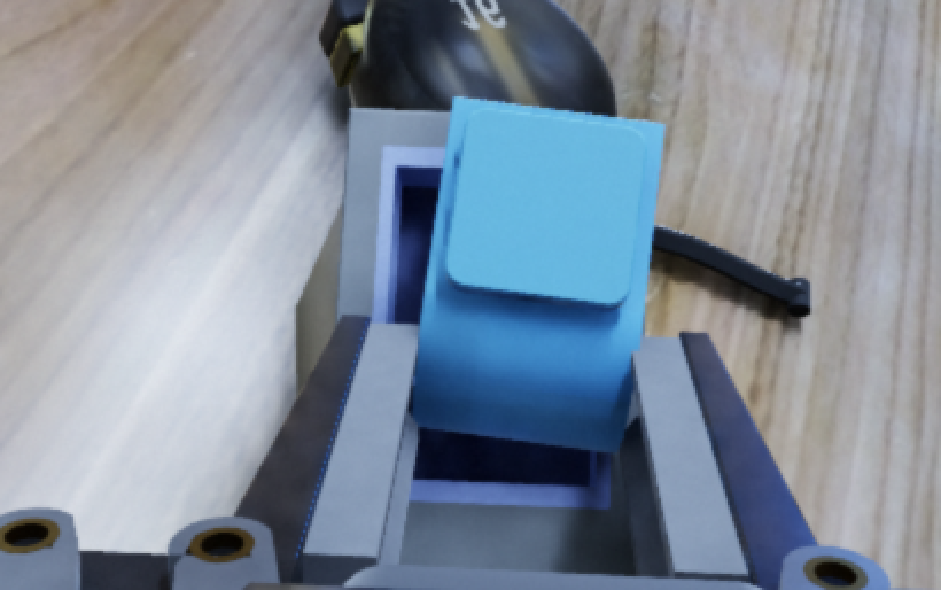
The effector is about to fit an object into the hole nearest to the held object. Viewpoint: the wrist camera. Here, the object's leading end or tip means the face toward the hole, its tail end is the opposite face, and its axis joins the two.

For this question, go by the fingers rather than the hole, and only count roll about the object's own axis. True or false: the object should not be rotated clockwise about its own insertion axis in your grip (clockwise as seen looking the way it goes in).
True
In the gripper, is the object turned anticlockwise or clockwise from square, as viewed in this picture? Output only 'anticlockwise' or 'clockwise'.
clockwise
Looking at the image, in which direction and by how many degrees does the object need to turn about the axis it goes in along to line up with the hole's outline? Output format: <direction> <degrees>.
counterclockwise 5
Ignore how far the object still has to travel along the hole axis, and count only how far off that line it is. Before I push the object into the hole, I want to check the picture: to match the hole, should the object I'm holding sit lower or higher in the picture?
lower
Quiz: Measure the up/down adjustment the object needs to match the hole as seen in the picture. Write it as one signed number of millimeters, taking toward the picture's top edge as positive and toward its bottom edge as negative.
-5 mm
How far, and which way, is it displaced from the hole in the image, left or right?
6 mm right
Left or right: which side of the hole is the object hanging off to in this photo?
right
